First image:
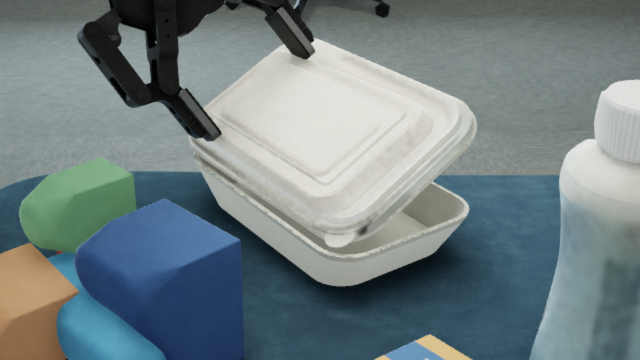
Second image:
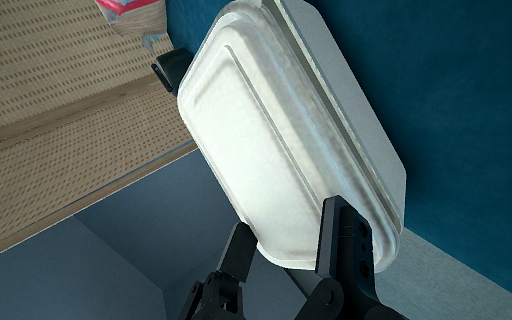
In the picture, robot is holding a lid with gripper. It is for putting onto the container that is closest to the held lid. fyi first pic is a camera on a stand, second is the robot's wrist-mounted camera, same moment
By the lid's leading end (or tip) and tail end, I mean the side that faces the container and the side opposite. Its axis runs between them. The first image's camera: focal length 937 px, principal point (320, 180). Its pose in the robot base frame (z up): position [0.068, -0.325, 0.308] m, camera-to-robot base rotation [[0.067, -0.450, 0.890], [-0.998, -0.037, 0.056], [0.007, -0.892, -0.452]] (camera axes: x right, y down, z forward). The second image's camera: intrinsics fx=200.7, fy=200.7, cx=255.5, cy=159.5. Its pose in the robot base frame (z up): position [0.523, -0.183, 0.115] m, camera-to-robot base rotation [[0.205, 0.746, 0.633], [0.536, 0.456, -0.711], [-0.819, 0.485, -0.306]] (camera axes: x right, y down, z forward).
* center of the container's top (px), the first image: (324, 178)
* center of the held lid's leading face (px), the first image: (323, 132)
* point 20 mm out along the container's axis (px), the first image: (324, 150)
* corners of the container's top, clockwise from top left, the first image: (181, 150), (313, 114), (485, 209), (339, 265)
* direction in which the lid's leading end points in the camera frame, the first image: [0.35, 0.67, 0.66]
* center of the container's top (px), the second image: (290, 132)
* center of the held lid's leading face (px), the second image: (265, 159)
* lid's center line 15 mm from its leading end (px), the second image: (253, 166)
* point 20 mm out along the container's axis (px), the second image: (271, 143)
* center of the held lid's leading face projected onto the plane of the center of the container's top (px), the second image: (293, 142)
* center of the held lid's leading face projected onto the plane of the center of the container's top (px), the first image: (323, 172)
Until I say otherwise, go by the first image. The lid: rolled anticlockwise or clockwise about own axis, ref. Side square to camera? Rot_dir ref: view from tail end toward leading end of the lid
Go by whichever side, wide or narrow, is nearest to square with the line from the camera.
anticlockwise
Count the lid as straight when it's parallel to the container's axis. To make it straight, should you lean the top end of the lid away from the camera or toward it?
away
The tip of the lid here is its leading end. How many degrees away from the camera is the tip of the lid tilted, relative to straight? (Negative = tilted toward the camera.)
18°
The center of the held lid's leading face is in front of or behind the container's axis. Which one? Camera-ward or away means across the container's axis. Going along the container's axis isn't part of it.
behind
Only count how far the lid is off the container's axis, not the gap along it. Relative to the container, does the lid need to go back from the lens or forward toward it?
Forward toward the lens, 9.4 mm.
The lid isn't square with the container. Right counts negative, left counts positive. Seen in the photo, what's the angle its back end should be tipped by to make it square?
-20°
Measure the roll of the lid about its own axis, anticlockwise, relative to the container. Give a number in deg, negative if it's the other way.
1
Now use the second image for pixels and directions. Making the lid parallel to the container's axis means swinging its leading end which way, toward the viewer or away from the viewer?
toward
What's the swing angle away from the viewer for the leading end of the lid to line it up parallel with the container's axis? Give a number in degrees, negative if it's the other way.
-27
